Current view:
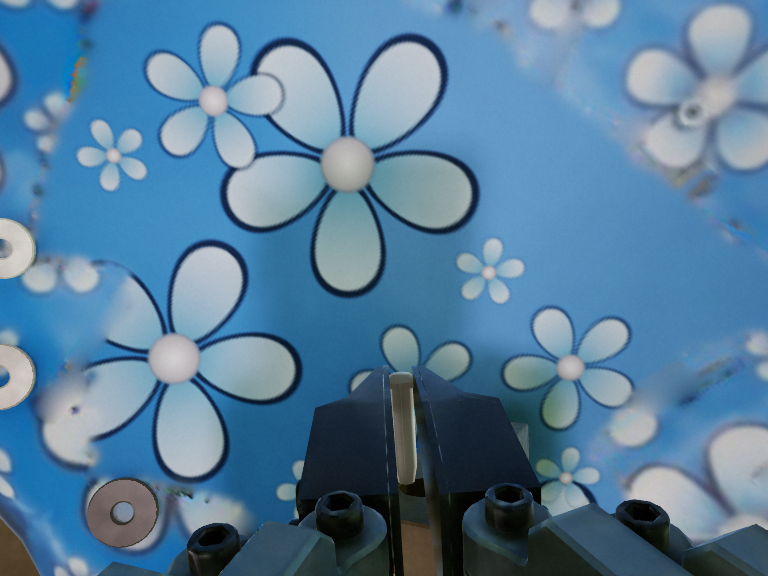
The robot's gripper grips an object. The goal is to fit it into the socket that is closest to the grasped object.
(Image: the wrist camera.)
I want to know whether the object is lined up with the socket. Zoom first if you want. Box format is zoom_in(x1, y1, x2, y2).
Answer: zoom_in(300, 360, 480, 540)
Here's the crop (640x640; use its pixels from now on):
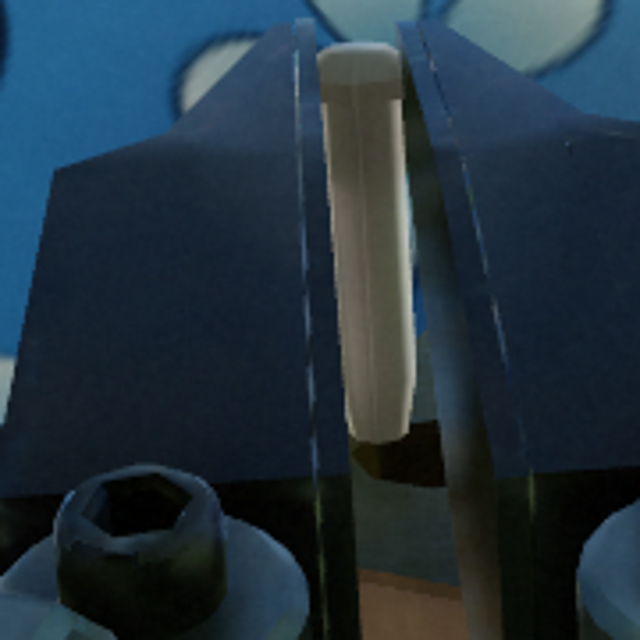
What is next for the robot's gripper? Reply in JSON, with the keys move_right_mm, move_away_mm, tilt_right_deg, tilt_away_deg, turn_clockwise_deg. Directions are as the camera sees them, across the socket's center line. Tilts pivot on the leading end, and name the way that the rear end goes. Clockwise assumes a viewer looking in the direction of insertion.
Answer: {"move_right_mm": 3.3, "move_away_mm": -2.9, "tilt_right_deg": 1, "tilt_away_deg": -1, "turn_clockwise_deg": 0}
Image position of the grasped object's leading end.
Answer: [379, 432]
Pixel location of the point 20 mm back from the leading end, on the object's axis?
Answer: [361, 107]
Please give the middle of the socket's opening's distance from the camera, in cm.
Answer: 13.7 cm
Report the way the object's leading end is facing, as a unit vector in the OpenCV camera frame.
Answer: [0.06, 1.00, 0.07]
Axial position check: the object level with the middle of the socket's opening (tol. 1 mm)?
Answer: yes
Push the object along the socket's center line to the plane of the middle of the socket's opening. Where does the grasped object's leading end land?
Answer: [379, 435]
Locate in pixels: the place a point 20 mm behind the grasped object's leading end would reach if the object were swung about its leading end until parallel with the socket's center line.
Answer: [366, 108]
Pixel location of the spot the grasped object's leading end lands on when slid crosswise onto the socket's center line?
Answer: [434, 450]
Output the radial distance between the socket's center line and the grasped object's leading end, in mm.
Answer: 4 mm
